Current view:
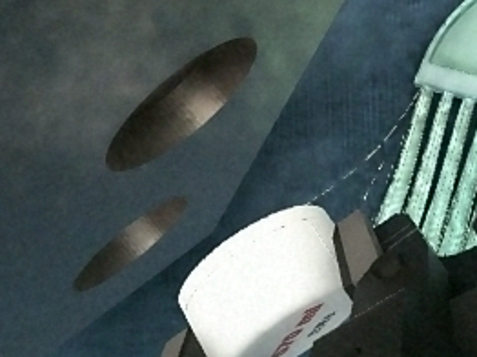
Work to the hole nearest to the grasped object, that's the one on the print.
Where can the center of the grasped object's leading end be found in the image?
(253, 256)
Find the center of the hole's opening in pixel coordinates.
(184, 106)
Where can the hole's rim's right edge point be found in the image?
(257, 44)
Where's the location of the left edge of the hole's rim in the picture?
(109, 169)
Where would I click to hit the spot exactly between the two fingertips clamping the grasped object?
(296, 328)
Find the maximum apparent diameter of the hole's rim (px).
194 px
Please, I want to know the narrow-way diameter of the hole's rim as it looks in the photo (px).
58 px
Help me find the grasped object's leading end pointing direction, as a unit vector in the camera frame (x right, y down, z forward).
[-0.51, -0.69, 0.51]
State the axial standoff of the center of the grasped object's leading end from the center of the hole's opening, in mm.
29.1 mm
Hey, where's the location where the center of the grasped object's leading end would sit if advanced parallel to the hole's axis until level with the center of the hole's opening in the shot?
(159, 145)
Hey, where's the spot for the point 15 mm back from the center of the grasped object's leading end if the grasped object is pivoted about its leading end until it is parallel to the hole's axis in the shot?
(305, 319)
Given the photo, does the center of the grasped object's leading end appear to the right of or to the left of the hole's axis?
left
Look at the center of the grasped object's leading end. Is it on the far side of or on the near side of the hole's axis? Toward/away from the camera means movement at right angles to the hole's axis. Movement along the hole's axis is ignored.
far side
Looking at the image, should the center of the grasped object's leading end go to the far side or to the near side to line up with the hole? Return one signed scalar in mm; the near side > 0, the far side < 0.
9.2
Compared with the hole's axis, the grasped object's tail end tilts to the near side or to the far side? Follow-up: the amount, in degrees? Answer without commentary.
near side, 14°
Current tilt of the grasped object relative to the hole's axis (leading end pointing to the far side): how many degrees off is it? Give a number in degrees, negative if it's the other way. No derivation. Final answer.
14
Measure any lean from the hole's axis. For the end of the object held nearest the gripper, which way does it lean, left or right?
left
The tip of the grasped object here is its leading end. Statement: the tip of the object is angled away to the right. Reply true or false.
true
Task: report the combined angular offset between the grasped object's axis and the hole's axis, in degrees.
16°
